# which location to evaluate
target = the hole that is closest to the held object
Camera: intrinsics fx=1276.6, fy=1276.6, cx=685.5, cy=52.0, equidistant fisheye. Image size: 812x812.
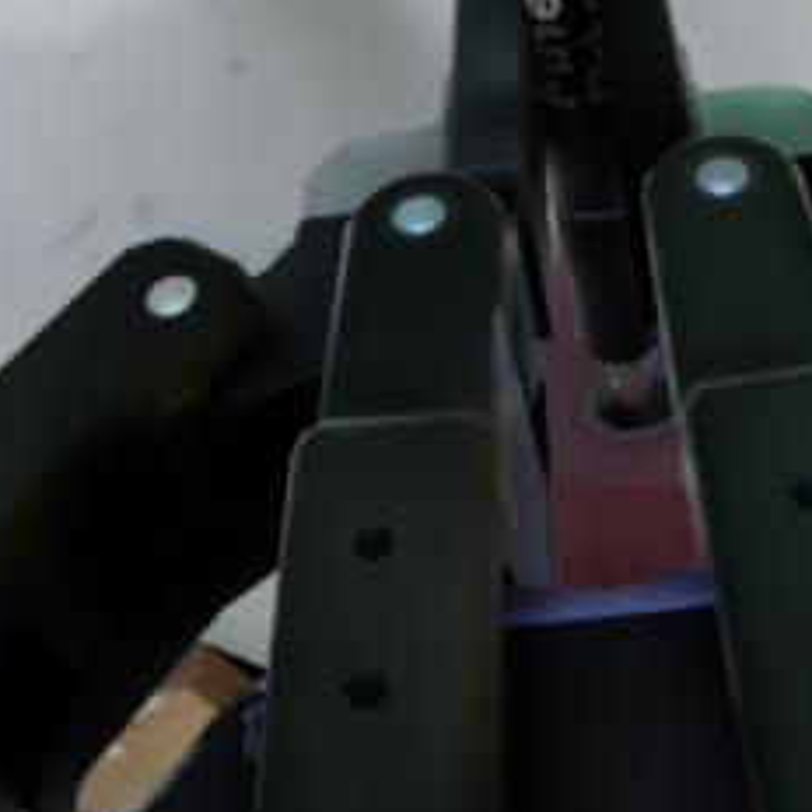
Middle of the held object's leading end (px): [633, 400]
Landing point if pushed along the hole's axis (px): [637, 427]
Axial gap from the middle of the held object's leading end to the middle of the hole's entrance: 5.4 mm
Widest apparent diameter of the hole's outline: 89 px
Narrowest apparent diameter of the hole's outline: 56 px
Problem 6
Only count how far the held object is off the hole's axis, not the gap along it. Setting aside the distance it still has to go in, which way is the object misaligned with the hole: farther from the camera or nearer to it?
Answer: Nearer
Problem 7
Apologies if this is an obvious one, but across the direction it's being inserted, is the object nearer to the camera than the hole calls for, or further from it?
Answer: nearer
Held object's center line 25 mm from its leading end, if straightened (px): [612, 261]
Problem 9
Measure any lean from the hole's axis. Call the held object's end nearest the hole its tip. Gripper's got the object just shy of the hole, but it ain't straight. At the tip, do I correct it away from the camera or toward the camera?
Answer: Toward
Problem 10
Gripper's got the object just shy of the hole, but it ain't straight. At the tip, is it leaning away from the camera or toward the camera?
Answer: Away
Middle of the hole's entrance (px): [635, 401]
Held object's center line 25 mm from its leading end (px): [615, 307]
